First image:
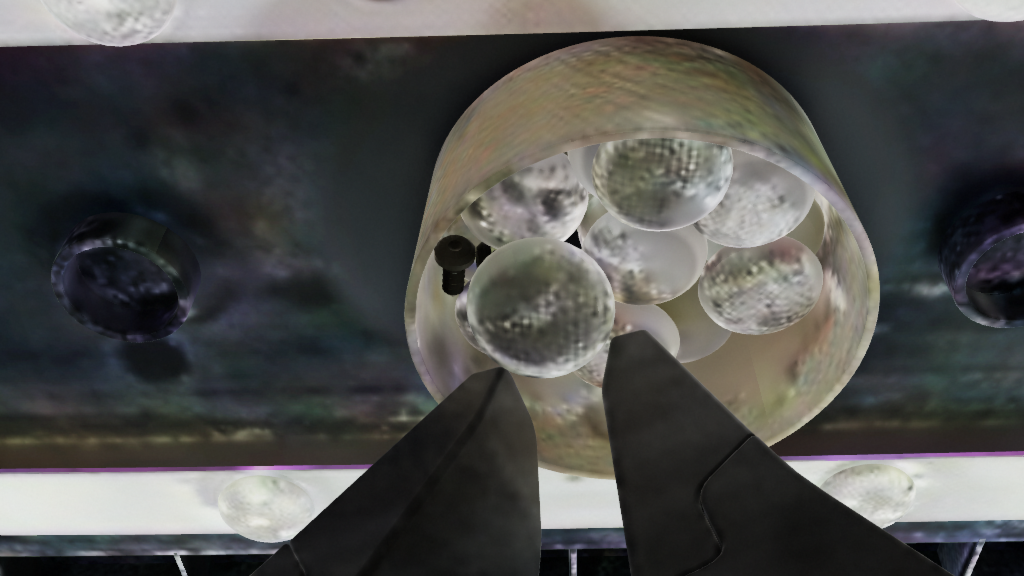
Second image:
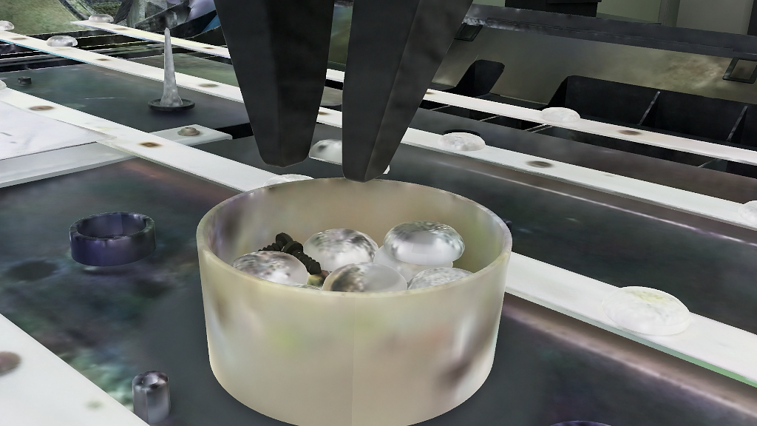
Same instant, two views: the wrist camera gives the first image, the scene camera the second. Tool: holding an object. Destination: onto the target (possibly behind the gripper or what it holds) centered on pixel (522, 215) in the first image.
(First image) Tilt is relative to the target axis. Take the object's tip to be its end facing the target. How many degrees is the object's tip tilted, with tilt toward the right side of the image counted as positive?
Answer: 5°

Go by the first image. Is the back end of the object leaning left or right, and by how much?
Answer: Left, 5°

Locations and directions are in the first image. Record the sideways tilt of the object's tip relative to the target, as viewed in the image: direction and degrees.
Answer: Right, 5°

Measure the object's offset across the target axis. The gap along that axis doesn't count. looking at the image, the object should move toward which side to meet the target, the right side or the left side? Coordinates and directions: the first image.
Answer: the left side

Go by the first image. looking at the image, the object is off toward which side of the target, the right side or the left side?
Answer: the right side

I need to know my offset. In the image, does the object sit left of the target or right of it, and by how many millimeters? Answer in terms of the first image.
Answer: Right of it, 2 mm

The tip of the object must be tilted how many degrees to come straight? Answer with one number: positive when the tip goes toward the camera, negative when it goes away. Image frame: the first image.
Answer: +21°

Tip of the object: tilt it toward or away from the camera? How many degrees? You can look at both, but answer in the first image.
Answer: Toward, 21°

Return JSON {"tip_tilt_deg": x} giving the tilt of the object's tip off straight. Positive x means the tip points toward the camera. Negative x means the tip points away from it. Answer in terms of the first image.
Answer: {"tip_tilt_deg": -21}
